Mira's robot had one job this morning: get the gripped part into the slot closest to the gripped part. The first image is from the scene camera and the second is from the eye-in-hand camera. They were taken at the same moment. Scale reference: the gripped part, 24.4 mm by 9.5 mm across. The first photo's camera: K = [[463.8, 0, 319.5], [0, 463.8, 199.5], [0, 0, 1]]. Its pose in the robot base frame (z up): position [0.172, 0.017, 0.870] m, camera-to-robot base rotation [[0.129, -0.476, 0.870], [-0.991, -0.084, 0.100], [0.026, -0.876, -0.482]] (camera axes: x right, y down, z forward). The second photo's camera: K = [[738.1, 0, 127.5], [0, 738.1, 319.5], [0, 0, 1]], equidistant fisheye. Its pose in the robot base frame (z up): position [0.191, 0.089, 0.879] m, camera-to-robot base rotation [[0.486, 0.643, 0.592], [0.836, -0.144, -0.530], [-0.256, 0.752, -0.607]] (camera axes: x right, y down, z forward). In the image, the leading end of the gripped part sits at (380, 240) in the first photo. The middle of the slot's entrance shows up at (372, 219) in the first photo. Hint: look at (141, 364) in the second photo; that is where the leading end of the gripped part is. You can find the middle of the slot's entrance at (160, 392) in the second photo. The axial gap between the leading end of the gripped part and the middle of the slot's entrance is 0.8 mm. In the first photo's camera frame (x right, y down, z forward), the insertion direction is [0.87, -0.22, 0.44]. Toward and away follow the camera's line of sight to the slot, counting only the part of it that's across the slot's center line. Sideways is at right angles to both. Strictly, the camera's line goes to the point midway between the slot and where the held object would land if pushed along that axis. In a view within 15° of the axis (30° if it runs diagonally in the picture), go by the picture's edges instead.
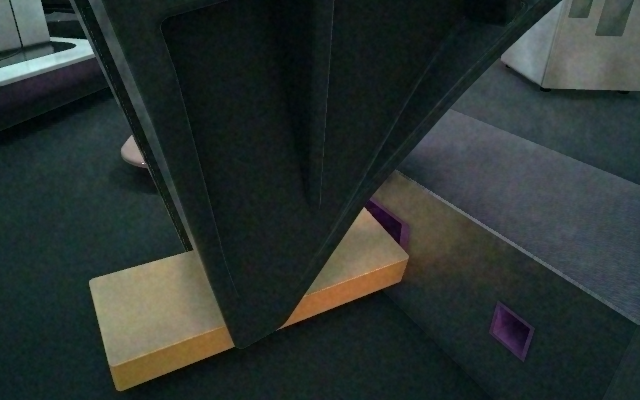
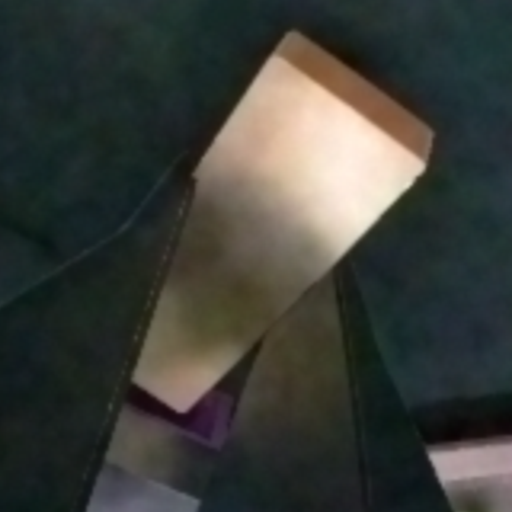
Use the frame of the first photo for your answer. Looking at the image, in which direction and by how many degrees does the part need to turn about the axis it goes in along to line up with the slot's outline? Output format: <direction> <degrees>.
counterclockwise 11.4

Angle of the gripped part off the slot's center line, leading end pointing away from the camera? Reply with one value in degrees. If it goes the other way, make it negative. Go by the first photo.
0.6

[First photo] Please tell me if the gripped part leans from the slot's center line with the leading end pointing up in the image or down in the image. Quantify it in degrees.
0.9 degrees up

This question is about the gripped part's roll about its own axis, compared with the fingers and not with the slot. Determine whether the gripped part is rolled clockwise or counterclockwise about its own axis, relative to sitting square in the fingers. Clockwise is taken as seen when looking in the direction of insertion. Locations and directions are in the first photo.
clockwise

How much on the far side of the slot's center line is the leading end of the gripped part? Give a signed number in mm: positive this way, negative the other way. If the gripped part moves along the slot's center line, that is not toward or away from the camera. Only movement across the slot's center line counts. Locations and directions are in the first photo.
-2.2
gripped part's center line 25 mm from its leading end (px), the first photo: (305, 265)
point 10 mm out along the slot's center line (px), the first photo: (343, 227)
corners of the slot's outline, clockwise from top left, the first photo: (350, 185), (402, 224), (397, 257), (348, 215)
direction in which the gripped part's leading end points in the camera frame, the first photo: [0.86, -0.23, 0.45]
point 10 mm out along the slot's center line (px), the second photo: (182, 370)
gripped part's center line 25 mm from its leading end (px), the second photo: (195, 298)
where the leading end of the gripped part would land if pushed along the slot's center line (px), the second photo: (139, 366)
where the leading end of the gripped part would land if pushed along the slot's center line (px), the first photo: (383, 239)

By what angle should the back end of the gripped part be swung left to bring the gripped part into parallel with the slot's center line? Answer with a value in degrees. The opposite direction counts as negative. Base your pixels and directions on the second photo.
-1.1
